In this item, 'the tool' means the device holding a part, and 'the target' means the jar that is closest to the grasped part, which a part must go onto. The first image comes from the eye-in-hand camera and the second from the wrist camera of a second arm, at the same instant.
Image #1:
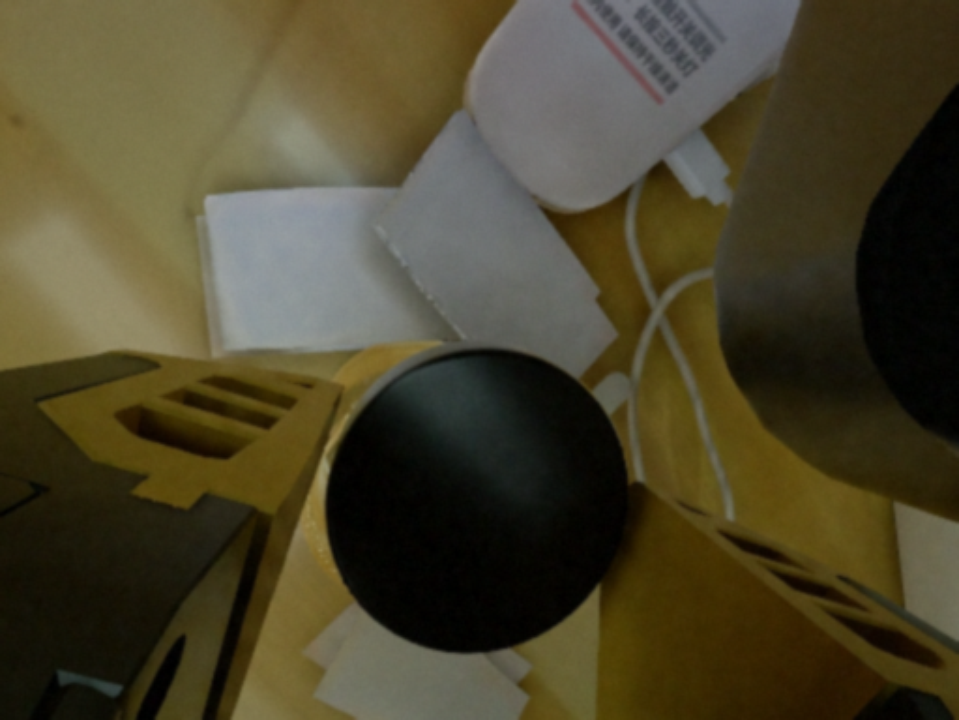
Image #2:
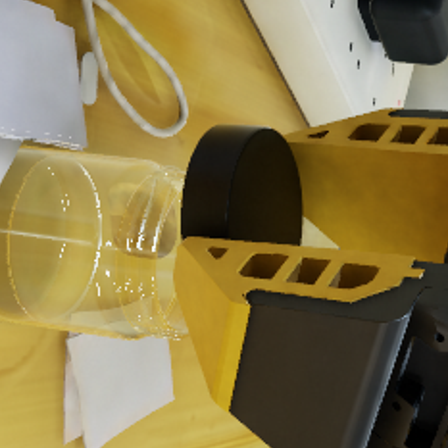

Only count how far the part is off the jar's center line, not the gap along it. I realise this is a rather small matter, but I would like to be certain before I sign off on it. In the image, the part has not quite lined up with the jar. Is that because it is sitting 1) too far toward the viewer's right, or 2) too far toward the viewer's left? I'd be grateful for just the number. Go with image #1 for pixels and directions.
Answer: 1
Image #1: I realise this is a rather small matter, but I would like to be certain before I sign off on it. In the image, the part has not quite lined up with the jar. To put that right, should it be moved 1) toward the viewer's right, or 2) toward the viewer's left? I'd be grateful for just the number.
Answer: 2
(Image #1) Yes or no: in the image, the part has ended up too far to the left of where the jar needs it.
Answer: No
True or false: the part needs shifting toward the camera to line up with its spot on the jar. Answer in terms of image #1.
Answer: False
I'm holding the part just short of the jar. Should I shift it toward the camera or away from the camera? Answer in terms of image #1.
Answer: I should shift it away from the camera.
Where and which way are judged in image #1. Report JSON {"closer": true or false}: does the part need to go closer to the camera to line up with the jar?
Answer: {"closer": false}
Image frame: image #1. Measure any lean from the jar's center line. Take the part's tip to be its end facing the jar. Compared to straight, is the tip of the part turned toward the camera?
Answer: No
